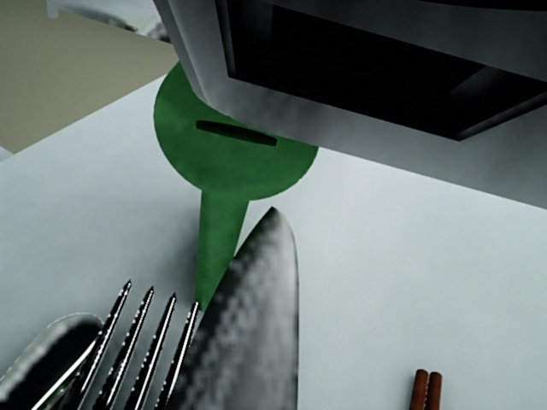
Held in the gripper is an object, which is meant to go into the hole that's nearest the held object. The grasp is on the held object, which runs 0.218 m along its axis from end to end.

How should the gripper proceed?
Move the object 12.2 mm left and 9.6 mm closer to the camera. Then guide it straight in.
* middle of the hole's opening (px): [236, 132]
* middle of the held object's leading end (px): [276, 208]
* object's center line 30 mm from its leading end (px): [254, 321]
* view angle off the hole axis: 28 deg
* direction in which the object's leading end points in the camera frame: [0.12, -0.58, 0.81]
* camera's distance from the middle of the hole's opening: 9.8 cm
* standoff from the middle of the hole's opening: 10.3 mm
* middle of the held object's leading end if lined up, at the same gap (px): [227, 155]
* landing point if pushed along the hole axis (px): [280, 182]
